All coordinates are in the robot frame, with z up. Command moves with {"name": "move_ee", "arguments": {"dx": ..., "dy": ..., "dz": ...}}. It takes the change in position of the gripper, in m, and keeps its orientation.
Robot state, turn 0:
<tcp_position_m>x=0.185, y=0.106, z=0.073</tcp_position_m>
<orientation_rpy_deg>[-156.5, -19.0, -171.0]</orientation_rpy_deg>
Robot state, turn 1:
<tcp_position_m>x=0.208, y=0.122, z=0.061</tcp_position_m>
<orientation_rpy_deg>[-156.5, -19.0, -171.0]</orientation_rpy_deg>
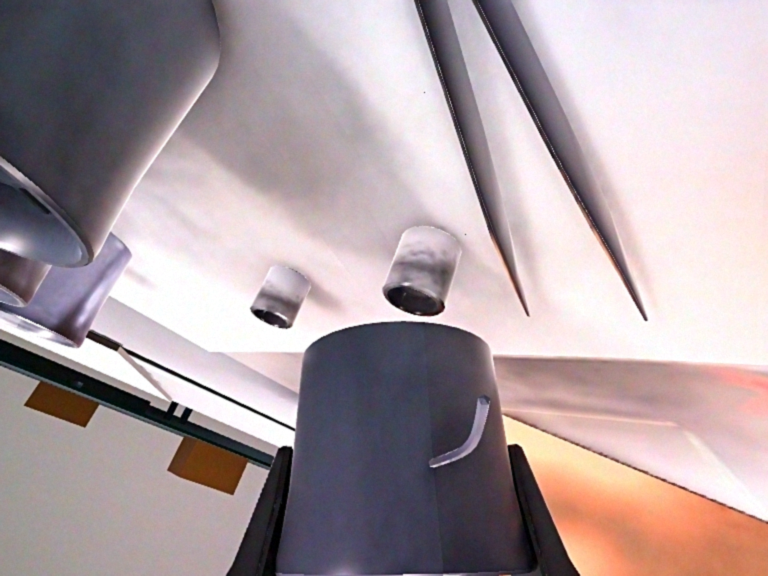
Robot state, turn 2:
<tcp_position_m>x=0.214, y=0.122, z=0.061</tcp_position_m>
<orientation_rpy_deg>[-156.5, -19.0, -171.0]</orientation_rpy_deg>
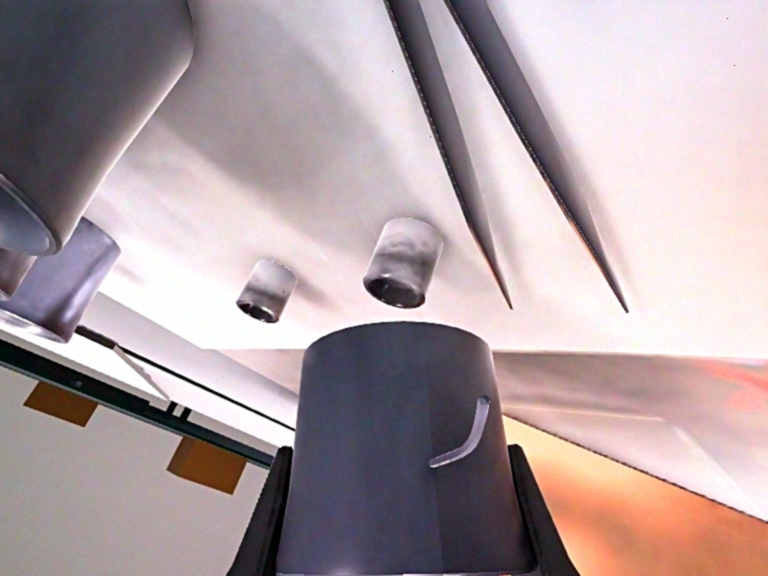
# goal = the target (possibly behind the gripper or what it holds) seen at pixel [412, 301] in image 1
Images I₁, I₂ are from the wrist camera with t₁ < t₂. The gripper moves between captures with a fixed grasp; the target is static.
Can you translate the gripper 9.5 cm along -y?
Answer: {"name": "move_ee", "arguments": {"dx": 0.000, "dy": -0.095, "dz": 0.000}}
